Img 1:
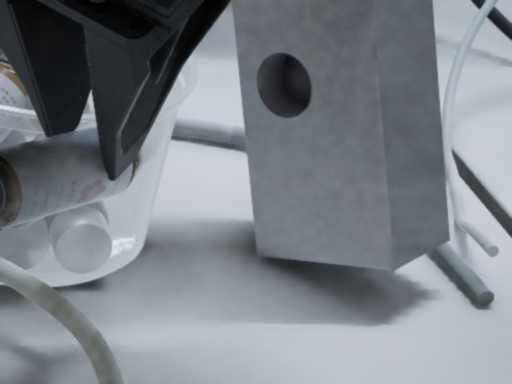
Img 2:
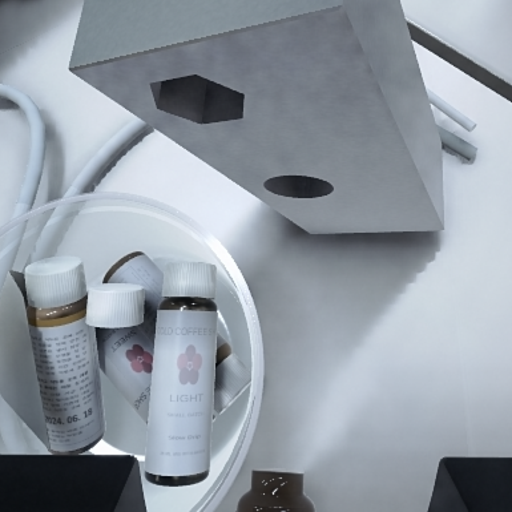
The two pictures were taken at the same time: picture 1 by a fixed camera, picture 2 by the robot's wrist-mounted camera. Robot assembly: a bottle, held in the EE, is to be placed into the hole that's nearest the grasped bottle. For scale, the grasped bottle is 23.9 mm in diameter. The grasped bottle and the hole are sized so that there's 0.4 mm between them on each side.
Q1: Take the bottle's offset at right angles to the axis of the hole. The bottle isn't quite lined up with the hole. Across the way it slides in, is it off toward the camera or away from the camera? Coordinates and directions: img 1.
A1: away
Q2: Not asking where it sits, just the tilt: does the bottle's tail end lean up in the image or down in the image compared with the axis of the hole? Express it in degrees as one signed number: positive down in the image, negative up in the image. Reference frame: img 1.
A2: -3.3
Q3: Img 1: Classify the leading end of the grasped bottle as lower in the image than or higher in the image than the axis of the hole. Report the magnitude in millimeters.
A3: Lower, 4.3 mm
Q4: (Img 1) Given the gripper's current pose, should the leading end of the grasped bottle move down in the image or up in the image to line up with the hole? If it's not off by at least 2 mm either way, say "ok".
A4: Up
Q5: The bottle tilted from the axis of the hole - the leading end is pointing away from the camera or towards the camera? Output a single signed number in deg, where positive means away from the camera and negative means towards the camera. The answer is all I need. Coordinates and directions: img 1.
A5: 4.5
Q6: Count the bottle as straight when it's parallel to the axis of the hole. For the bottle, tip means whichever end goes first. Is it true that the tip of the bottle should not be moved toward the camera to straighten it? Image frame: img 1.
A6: No
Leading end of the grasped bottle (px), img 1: (123, 156)
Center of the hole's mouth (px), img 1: (283, 85)
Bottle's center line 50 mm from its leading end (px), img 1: (26, 181)
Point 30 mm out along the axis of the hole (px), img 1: (235, 102)
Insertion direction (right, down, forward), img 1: [0.58, -0.25, 0.77]
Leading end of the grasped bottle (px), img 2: (277, 471)
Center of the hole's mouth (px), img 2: (298, 187)
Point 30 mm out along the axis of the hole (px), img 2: (292, 272)
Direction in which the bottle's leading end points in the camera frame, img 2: [0.06, -0.92, 0.39]
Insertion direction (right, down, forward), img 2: [0.08, -0.95, 0.31]
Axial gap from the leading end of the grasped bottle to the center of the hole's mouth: 89.9 mm
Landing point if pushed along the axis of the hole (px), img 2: (296, 192)
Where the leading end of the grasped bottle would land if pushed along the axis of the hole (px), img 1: (278, 99)
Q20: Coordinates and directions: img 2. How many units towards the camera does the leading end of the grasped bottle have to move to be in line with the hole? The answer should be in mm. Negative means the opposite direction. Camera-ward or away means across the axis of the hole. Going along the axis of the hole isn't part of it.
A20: 6.2
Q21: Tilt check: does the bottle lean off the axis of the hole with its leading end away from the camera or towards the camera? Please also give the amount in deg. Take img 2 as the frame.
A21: Away, 5.4°
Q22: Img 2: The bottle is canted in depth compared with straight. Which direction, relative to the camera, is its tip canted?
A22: Away from the camera
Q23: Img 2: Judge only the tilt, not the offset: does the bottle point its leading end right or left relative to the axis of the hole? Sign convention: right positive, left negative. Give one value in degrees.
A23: -1.2
